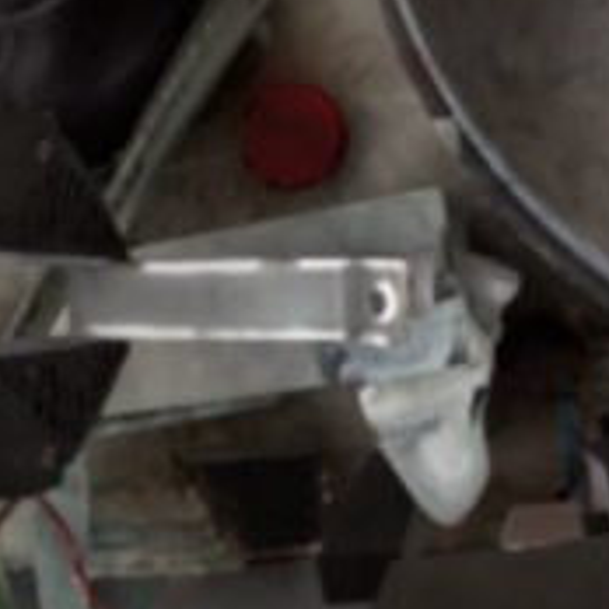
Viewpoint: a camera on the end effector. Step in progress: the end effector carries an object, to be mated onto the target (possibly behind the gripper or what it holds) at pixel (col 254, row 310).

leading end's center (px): [276, 285]
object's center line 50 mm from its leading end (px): [245, 299]
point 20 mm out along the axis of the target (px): [232, 316]
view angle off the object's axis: 9°
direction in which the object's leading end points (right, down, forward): [0.03, -0.09, 1.00]
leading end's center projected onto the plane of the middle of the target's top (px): [284, 283]
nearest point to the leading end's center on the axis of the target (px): [245, 312]
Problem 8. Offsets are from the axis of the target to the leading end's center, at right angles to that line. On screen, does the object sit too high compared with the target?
Yes
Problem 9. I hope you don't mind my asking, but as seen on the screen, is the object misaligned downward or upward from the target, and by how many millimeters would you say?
Upward, 6 mm
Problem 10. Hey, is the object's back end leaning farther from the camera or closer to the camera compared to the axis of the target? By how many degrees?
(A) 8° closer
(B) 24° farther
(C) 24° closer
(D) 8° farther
A
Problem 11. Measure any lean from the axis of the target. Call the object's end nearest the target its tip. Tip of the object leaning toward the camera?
No
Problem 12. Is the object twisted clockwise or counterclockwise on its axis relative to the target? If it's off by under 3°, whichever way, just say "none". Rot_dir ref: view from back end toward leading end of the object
clockwise
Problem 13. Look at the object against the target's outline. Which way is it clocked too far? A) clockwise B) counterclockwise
A
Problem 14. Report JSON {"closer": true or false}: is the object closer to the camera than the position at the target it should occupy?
{"closer": true}
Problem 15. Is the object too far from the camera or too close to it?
Too close to the camera, by 12 mm.
